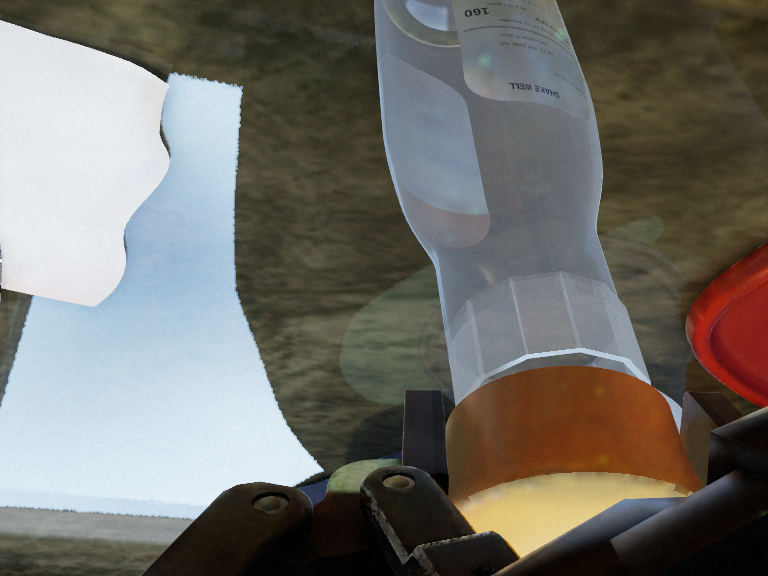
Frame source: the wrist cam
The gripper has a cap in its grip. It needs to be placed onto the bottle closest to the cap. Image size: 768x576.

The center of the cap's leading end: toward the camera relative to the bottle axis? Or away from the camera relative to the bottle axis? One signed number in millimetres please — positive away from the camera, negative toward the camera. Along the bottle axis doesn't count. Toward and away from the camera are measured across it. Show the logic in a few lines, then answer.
Leading end at [557, 429], bottle at [553, 408]
Gap along the axis ≈ 6.3 mm
Pushed straight on, it lands at [551, 403]
Its miss has a component of 4.5 px toward the camera
Scale that way ≈ 2.64 px/mm
Offset = 4.5 / 2.64 = 1.7 mm
=> -1.7
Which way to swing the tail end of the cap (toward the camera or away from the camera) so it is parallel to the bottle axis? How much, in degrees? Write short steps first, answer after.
If it were straight, the cap would be seen about 59° from end-on
It's seen about 59° from end-on
Its tail end leans 59 - 59 = 0°
=> 0 deg
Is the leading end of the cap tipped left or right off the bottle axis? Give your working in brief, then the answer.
Leading end at [557, 429]
20 mm back along its center line: [569, 522]
If it were straight, that would be at [578, 521]
The difference has a component of 9.2 px left
At about 5.44 px/mm, that's 9.2 / 5.44 = 1.7 mm
Its tail end leans asin(1.7 / 20) = 5° that way, so its leading end points right
=> Right
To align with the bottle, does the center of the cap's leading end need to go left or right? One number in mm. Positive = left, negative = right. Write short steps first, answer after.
Leading end at [557, 429], bottle at [553, 408]
Gap along the axis ≈ 6.3 mm
Pushed straight on, it lands at [551, 403]
Its miss has a component of 0.9 px left
Scale that way ≈ 4.87 px/mm
Offset = 0.9 / 4.87 = 0.2 mm
=> -0.2
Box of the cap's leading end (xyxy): [446, 365, 672, 482]
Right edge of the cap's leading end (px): [673, 416]
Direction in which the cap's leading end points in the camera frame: [0.03, -0.76, 0.66]
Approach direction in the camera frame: [-0.05, -0.74, 0.67]
